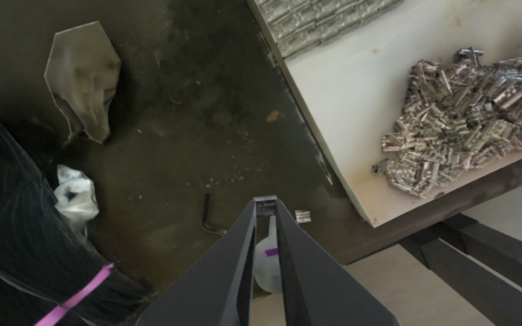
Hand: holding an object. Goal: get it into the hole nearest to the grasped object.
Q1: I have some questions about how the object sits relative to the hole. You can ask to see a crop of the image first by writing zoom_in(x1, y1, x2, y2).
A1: zoom_in(220, 180, 320, 280)
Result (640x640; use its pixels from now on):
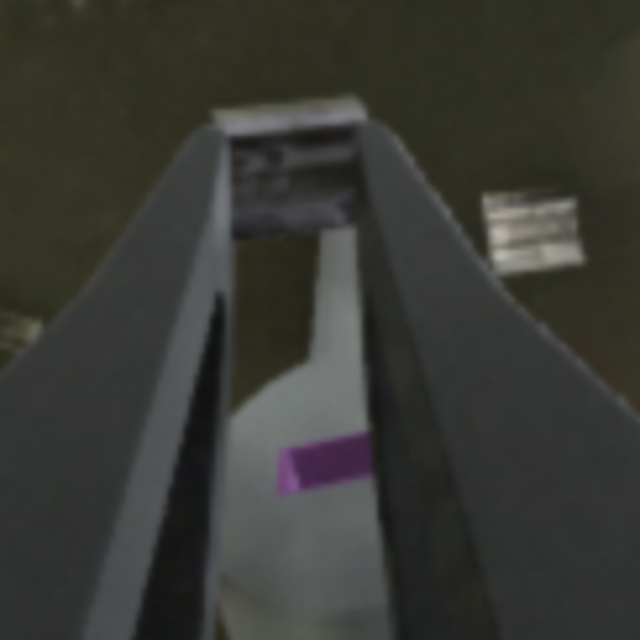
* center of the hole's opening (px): (364, 453)
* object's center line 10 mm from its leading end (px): (289, 140)
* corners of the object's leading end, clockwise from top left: (218, 227), (358, 210), (368, 229), (223, 247)
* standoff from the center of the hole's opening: 28.1 mm
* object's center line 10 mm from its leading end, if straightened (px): (266, 142)
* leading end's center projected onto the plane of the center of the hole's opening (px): (364, 456)
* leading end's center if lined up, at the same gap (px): (293, 225)

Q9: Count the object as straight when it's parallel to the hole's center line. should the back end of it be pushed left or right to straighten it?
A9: left

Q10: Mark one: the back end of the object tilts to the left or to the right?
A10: right

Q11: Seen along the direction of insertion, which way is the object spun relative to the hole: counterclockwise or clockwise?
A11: It's spun counterclockwise.

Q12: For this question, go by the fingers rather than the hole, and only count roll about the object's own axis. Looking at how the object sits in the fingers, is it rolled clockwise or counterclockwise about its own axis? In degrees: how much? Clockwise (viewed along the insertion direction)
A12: counterclockwise, 11.2°

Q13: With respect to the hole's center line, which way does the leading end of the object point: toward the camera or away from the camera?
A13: away

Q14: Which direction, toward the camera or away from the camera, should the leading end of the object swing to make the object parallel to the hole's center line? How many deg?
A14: toward, 4.2°

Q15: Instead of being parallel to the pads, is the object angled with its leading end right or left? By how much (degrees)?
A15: right, 0.1°
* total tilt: 14.4°
